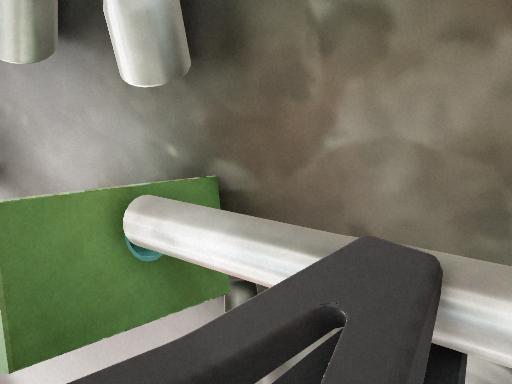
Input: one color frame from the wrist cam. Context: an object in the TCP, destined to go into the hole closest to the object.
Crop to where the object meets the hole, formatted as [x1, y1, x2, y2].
[40, 80, 320, 360]
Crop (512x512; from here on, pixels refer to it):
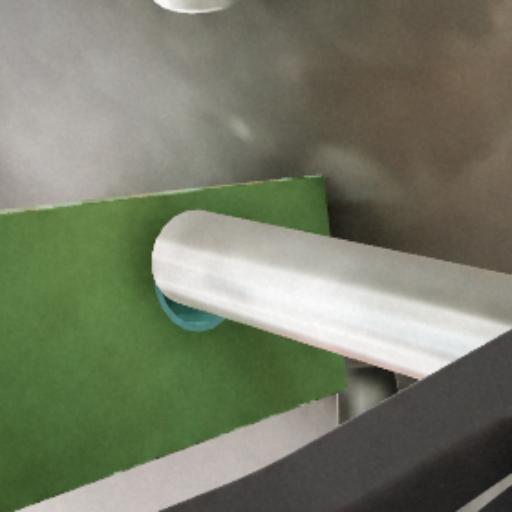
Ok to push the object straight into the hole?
No. Tilt the object's tail end 10° toward the top of the picture and 7° away from the viewer, pivoting on its leading end. Move the object 2 mm toward the bottom of the picture and 6 mm away from the viewer. Then slide it straight in.
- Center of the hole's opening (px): [199, 272]
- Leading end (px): [186, 255]
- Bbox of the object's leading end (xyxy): [145, 208, 224, 301]
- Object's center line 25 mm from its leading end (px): [308, 287]
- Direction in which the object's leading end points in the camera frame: [-0.70, -0.12, 0.70]
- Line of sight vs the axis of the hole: 42°
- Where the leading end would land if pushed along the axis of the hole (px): [167, 256]
